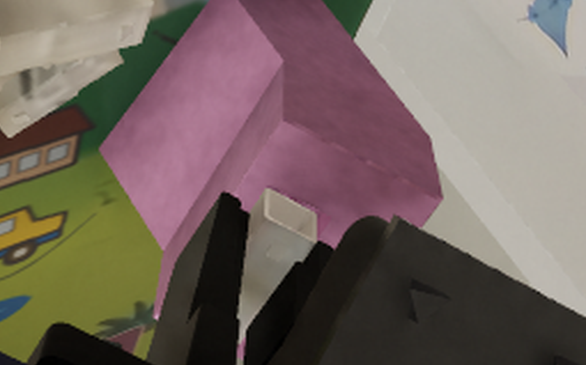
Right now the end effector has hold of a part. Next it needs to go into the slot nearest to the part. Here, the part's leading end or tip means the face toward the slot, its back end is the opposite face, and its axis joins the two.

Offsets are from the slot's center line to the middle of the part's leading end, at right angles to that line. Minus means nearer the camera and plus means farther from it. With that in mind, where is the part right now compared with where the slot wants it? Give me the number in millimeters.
-14 mm
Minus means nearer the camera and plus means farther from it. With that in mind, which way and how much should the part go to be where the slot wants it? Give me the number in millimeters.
+14 mm
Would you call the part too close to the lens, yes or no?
Yes
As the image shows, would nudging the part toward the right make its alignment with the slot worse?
No
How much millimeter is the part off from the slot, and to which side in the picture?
2 mm to the left
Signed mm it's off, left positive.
2 mm
